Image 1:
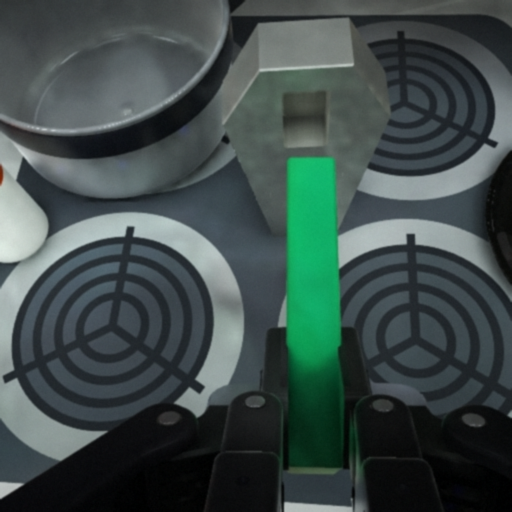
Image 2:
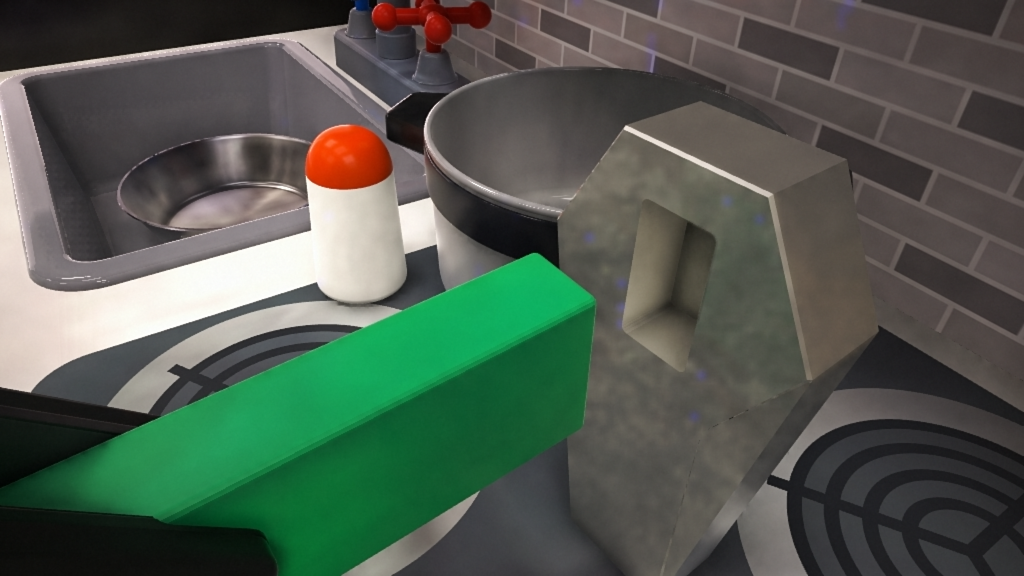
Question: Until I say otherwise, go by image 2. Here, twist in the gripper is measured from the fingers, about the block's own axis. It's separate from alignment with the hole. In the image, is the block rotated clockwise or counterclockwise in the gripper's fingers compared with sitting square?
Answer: clockwise
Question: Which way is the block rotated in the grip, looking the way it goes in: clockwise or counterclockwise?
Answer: clockwise
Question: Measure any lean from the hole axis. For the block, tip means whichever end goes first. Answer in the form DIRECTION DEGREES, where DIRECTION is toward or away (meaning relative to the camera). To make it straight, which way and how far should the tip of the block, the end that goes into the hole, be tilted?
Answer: away 4
